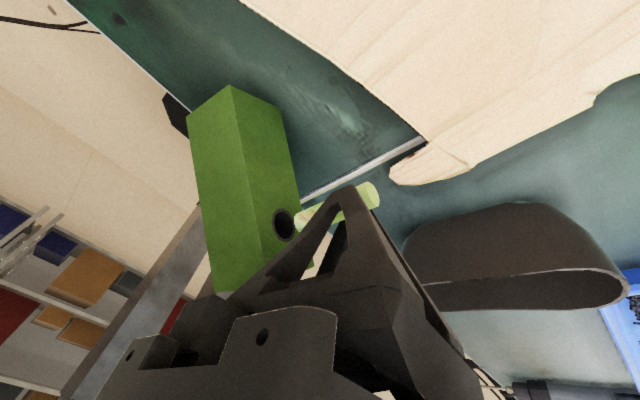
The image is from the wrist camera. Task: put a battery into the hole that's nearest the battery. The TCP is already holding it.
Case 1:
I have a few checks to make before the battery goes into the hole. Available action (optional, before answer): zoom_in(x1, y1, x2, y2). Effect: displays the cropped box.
zoom_in(240, 160, 340, 260)
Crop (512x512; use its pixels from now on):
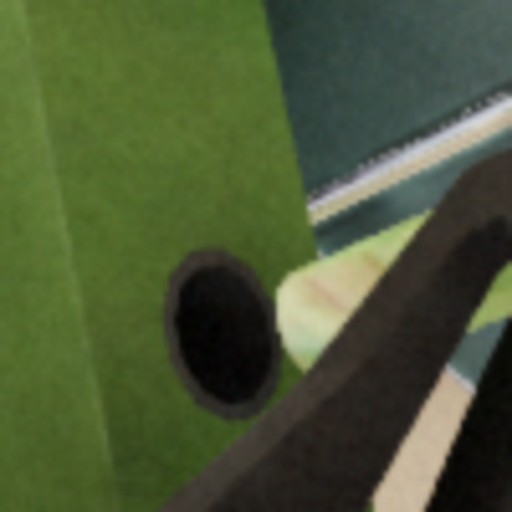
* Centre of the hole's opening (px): (225, 333)
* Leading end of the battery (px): (308, 330)
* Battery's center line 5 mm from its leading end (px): (341, 316)
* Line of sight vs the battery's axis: 55.1 degrees
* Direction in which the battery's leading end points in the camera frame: [-0.80, 0.37, 0.48]
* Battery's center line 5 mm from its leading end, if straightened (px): (342, 321)
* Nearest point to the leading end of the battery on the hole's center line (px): (273, 319)
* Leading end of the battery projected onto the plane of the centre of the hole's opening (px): (261, 343)

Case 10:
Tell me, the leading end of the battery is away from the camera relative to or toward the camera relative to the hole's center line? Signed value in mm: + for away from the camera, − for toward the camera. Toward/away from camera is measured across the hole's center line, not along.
6

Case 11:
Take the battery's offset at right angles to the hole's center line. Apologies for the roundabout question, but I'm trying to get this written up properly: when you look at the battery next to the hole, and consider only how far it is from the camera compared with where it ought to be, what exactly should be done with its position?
Move it closer to the camera

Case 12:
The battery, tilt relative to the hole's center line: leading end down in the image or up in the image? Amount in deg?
6.4 degrees down
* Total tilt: 6.4 degrees
